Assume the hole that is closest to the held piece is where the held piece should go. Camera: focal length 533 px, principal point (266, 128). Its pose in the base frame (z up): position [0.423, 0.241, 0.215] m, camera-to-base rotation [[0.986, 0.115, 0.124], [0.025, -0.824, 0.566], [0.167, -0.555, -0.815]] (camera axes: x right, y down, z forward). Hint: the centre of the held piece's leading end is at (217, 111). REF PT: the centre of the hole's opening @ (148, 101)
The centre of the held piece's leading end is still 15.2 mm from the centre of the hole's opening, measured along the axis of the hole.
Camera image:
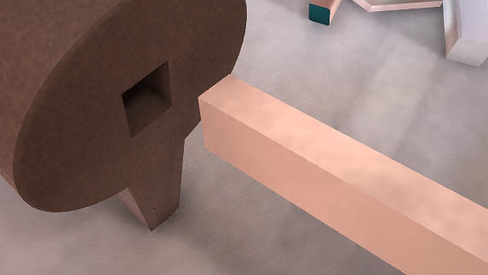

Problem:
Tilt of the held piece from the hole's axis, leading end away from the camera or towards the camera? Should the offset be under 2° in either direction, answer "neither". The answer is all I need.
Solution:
away
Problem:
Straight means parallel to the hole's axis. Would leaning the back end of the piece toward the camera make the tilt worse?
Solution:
Yes
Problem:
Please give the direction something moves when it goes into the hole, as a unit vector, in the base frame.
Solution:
[-0.77, 0.64, 0.00]
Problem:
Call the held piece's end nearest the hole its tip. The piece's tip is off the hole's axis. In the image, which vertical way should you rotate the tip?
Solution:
Up
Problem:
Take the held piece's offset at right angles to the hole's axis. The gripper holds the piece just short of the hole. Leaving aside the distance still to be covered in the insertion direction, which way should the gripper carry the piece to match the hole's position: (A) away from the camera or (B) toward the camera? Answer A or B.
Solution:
B
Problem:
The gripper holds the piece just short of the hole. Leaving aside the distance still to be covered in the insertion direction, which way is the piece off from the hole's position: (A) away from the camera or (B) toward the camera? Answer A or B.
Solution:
A
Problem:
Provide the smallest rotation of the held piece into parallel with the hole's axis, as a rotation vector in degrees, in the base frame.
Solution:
[10, 12, -1]
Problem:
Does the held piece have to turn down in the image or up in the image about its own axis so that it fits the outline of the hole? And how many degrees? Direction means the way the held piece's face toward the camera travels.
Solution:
7° down
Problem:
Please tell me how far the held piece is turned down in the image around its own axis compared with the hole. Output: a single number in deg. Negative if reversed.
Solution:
-7
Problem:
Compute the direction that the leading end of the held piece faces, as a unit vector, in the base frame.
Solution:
[-0.75, 0.60, -0.27]
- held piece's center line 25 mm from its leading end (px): (289, 153)
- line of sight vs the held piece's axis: 57°
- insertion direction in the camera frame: [-0.74, -0.61, 0.27]
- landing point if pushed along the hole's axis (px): (178, 79)
